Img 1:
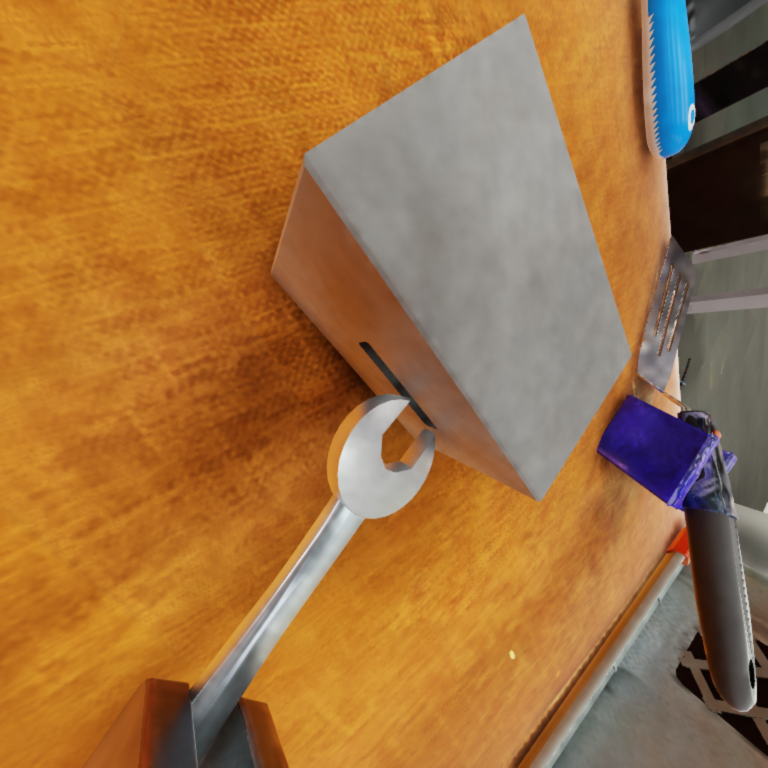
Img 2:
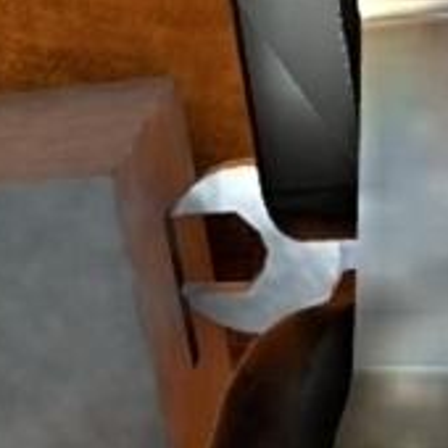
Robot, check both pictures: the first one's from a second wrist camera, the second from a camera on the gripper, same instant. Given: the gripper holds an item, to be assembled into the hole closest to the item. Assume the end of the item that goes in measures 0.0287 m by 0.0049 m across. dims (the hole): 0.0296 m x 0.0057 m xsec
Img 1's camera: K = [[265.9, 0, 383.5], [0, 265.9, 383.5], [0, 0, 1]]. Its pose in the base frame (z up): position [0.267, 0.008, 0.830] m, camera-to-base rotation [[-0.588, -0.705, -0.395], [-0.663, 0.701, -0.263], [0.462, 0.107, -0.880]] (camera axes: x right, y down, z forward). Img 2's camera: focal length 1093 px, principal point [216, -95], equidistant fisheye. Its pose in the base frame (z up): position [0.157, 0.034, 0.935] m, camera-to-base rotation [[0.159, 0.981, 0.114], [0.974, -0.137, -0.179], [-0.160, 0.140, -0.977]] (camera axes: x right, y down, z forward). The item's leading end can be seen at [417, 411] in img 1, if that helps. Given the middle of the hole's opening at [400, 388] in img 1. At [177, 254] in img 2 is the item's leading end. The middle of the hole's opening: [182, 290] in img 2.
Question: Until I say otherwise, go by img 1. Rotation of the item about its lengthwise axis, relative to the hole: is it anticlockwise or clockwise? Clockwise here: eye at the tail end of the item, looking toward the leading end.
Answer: Clockwise
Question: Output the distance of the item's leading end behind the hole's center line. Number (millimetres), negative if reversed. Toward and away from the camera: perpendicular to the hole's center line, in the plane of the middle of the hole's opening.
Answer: 2.6
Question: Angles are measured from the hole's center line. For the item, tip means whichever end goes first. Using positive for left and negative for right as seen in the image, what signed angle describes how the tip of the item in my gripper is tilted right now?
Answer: 5°
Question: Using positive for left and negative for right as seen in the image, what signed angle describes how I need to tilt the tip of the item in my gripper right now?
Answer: -5°
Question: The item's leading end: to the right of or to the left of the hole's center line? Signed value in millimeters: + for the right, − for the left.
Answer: 7.1
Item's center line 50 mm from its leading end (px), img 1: [273, 614]
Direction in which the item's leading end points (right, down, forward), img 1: [0.59, -0.74, 0.31]
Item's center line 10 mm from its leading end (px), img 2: [235, 248]
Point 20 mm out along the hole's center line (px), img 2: [302, 281]
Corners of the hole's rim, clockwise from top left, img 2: [170, 203], [200, 355], [194, 373], [163, 218]
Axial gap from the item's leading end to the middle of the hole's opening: 0.7 mm
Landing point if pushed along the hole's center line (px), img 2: [173, 254]
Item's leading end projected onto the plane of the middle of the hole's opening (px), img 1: [419, 409]
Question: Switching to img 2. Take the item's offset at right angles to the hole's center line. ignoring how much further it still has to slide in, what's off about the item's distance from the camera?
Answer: it's too close
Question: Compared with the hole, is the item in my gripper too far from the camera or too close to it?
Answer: It's too close to the camera.
